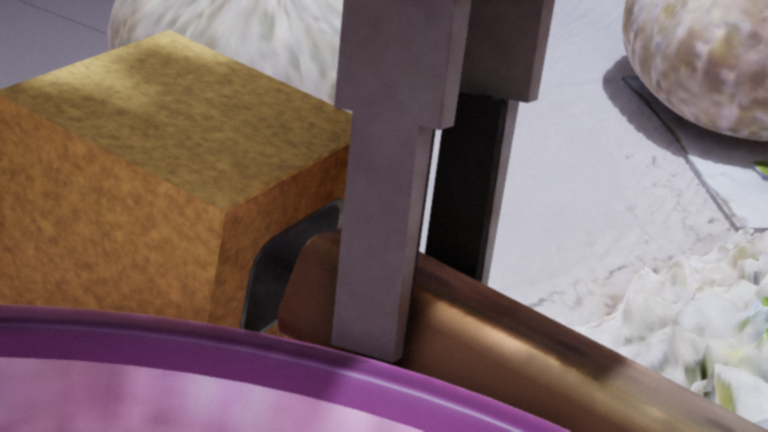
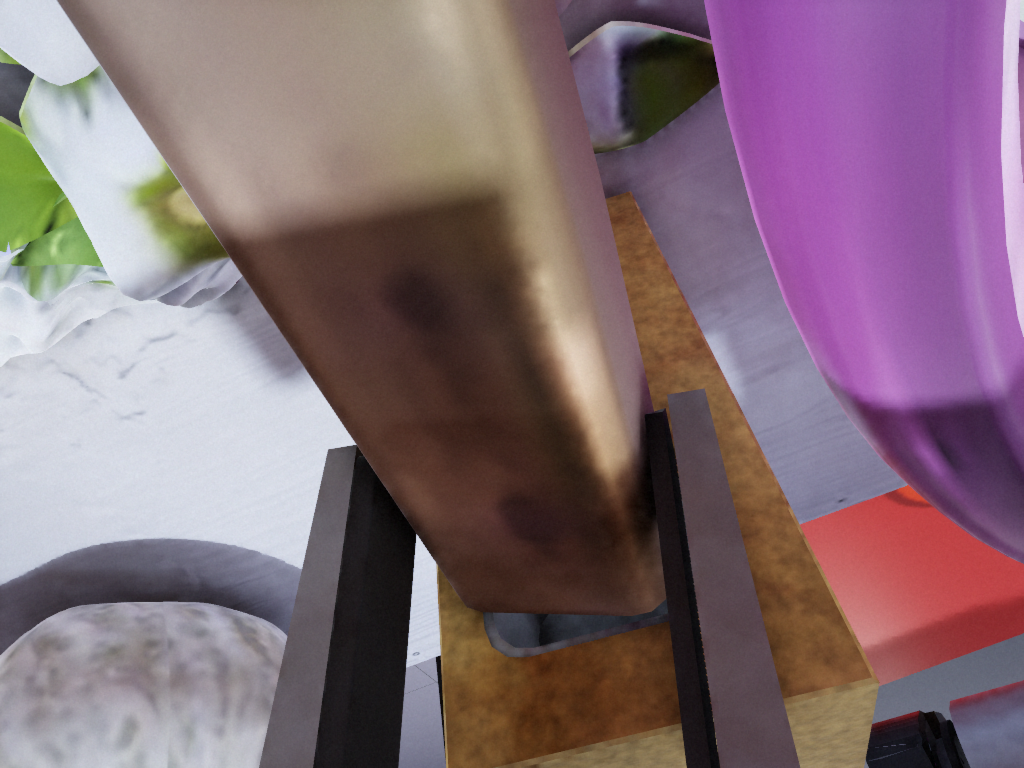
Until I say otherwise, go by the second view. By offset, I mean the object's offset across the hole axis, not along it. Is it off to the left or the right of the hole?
left
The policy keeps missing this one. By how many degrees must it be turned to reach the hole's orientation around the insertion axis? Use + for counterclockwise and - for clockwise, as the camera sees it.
17°
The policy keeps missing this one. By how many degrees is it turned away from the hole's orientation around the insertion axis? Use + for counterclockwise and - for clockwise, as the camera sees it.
-17°
